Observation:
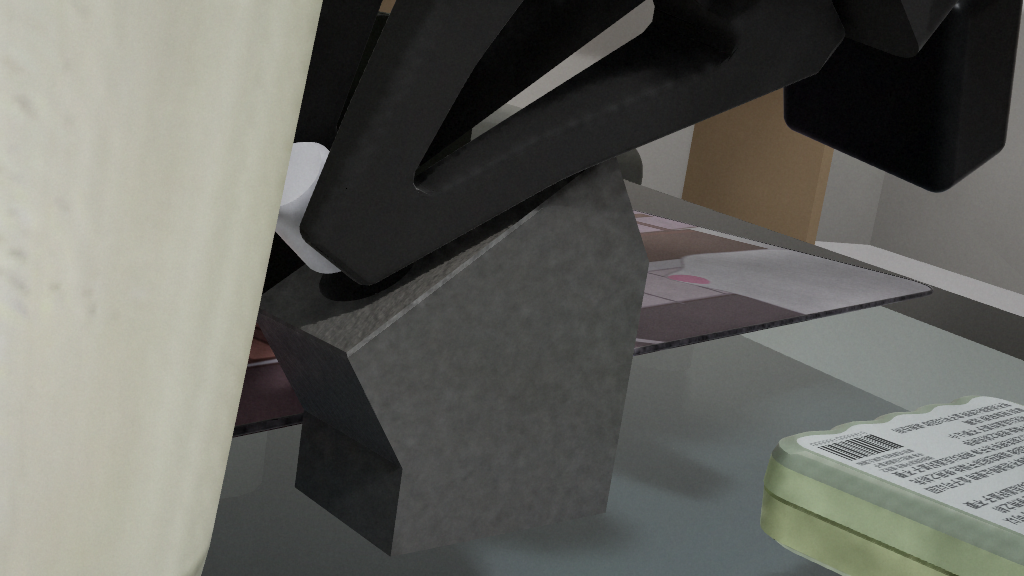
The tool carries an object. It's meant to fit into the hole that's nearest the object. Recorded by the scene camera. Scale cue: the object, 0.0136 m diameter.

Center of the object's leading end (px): (342, 234)
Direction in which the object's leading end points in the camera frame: [0.42, 0.53, 0.74]
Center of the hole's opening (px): (367, 269)
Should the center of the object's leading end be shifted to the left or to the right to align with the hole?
Right
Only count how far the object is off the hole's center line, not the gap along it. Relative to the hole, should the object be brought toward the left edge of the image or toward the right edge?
It should be brought toward the right edge.
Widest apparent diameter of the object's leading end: 93 px
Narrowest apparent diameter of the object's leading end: 62 px
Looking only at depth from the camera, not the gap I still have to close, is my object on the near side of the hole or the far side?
It's on the near side.
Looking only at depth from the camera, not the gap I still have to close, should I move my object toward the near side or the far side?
Toward the far side.
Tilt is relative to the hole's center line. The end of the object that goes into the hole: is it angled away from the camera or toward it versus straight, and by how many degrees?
Away from the camera, 16°
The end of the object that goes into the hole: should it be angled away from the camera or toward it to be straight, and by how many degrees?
Toward the camera, 16°
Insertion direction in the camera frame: [0.31, 0.79, 0.52]
